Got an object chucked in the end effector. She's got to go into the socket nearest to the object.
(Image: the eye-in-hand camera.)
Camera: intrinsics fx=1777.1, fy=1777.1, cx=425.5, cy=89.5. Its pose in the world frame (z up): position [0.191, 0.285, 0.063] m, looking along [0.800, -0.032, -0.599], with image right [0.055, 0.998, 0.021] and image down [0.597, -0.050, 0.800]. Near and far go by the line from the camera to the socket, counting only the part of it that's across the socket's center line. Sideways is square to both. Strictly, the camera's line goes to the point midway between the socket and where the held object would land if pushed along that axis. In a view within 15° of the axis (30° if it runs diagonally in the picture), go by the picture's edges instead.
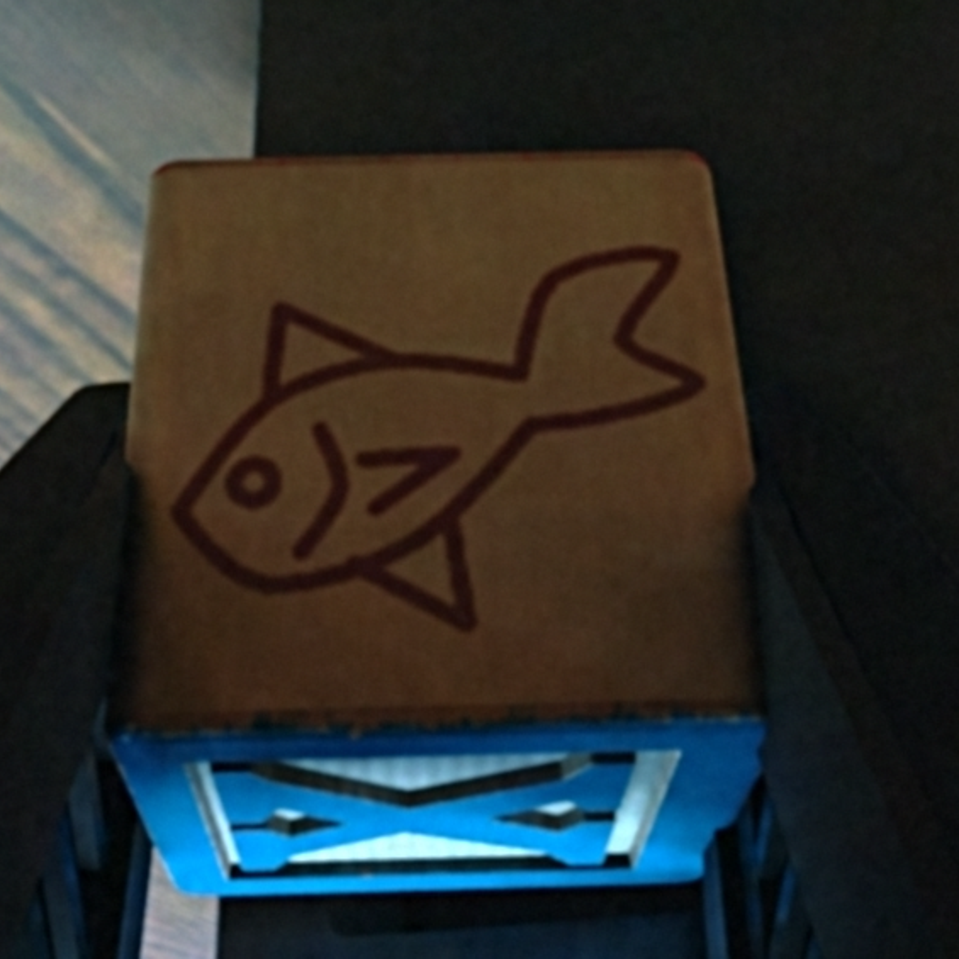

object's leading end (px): (433, 628)
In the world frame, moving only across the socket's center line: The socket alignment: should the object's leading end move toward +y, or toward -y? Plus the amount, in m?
+y, 0.0079 m
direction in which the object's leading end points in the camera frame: [0.00, 0.60, 0.80]
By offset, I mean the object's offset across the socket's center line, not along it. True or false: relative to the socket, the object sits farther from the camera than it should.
True
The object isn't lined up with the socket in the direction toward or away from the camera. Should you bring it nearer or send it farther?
Nearer
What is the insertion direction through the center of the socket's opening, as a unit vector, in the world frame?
[0.98, 0.18, 0.00]
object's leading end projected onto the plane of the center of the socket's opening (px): (449, 652)
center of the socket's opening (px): (576, 644)
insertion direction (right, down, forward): [0.23, 0.58, 0.78]
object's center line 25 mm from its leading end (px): (437, 450)
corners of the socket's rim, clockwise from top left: (335, 441), (795, 383), (877, 897), (329, 938)
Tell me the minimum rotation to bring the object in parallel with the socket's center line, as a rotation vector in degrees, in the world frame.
[0, 0, 14]
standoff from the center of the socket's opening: 0.0044 m
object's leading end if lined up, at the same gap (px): (564, 619)
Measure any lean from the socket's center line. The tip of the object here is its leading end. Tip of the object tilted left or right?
Left
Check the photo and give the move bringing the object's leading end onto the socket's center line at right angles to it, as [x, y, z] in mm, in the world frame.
[-1.4, 7.9, 0.3]
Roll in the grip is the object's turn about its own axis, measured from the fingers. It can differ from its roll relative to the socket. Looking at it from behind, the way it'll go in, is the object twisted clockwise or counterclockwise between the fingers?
counterclockwise
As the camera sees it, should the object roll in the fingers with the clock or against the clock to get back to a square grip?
with the clock
